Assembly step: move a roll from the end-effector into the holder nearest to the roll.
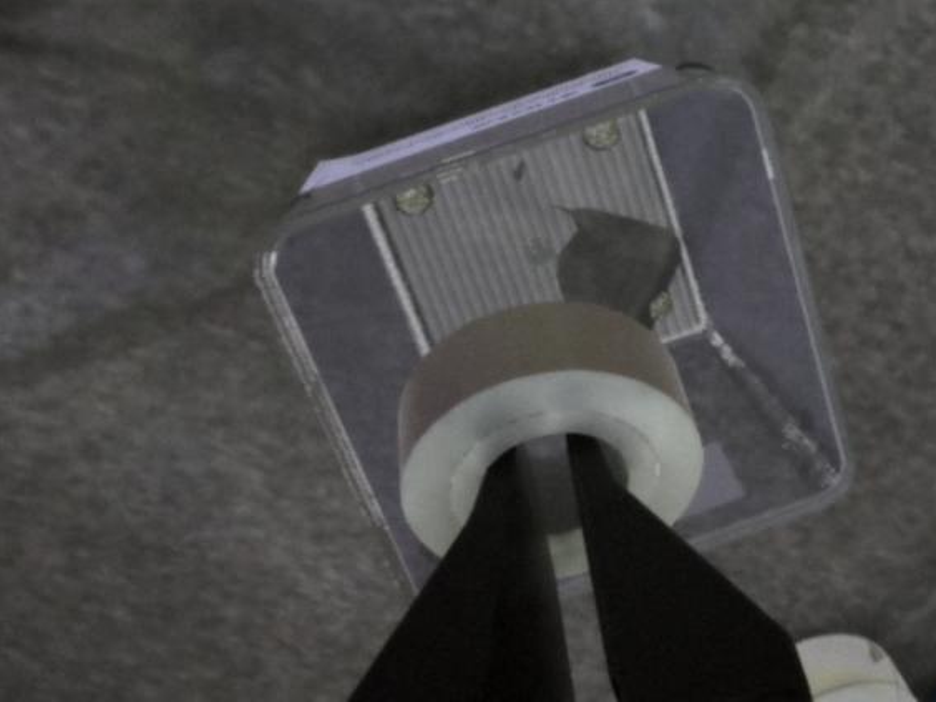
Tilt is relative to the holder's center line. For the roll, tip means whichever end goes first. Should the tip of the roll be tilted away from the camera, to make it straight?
Yes

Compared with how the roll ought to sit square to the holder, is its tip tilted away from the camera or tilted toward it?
Toward it

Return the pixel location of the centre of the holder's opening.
(578,376)

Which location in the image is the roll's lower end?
(541,409)

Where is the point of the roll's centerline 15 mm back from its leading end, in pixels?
(552,470)

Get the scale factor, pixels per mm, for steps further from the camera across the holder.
4.5

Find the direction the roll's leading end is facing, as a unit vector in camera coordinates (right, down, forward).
[-0.14, -0.58, 0.80]

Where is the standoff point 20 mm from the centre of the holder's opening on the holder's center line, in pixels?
(595,425)

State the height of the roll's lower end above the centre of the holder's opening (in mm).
10.8 mm

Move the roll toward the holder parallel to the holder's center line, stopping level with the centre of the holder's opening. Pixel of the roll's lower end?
(534,383)

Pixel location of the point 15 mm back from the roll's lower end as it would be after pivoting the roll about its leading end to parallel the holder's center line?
(551,450)
